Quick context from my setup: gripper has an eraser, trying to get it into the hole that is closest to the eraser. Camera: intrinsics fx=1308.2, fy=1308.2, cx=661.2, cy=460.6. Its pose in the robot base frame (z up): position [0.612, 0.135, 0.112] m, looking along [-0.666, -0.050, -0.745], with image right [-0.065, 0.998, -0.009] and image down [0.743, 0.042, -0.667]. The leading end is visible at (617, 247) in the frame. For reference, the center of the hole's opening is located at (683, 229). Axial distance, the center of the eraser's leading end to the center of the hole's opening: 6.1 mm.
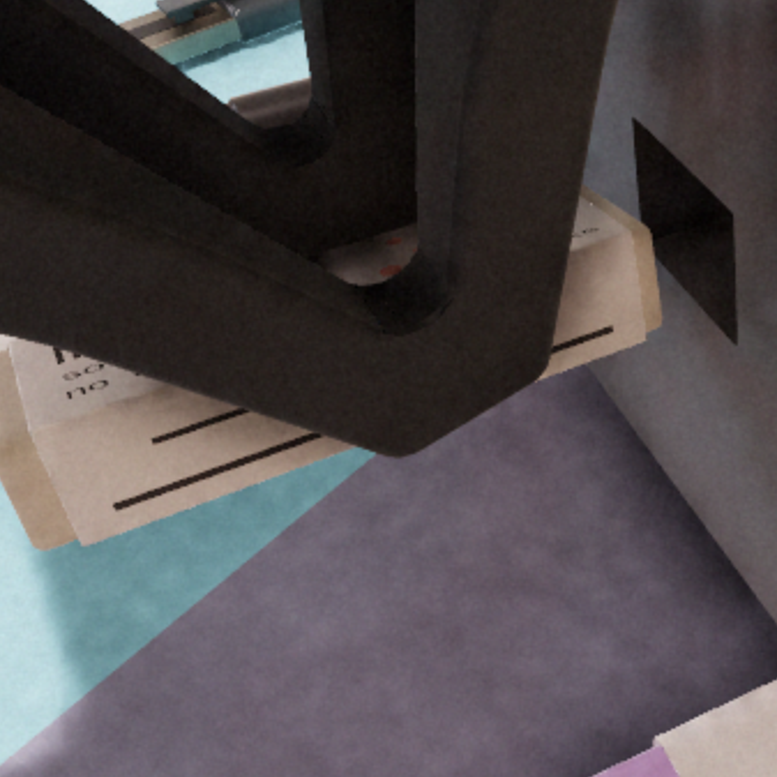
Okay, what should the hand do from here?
Tilt the eraser's tail end 3° away from the viewer, pivoting on its leading end. Turn it 8° clockwise, as seen from its tail end. Then guide it straight in.

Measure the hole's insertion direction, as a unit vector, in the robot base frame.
[-0.49, 0.87, 0.00]

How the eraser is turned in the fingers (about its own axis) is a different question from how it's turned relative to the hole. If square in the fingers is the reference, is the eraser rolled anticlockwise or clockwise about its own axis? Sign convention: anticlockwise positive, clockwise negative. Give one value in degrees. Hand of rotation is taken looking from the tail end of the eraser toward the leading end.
17

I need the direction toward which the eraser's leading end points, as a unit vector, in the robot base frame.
[-0.54, 0.84, -0.02]

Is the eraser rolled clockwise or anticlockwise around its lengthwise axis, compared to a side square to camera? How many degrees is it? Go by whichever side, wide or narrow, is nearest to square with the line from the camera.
26° clockwise
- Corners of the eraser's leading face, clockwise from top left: (571, 171), (653, 225), (667, 329), (587, 267)
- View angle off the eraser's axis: 69°
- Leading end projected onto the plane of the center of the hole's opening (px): (681, 228)
